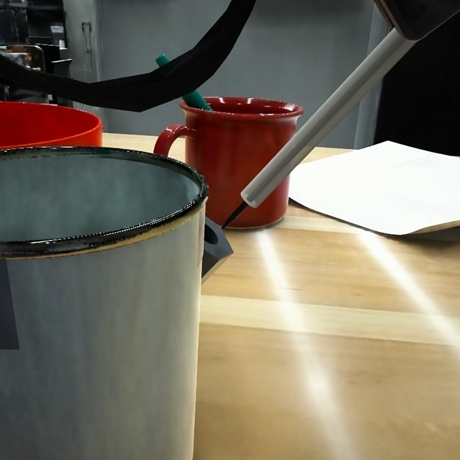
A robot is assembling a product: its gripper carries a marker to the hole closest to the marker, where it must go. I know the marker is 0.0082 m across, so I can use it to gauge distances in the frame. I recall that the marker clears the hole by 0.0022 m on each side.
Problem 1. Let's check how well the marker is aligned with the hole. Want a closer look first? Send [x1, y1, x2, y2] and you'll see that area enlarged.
[160, 180, 280, 300]
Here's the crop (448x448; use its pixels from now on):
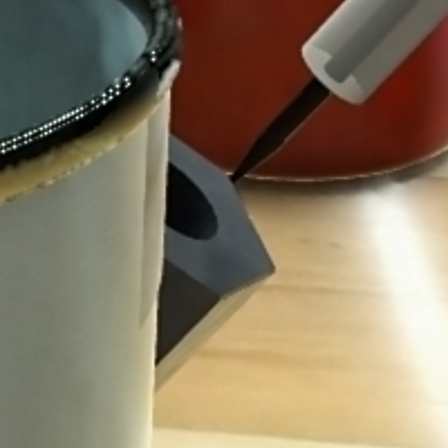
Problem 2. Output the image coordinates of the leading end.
[232, 180]
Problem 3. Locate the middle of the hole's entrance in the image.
[171, 194]
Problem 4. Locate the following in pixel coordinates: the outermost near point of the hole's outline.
[152, 214]
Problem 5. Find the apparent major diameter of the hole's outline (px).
121 px
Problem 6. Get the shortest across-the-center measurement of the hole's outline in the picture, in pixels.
52 px
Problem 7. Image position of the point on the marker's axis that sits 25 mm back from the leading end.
[393, 11]
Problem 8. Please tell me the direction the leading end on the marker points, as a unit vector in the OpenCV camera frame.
[-0.64, 0.66, 0.39]
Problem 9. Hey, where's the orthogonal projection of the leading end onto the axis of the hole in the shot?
[204, 159]
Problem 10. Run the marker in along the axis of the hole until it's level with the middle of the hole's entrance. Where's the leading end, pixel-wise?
[199, 216]
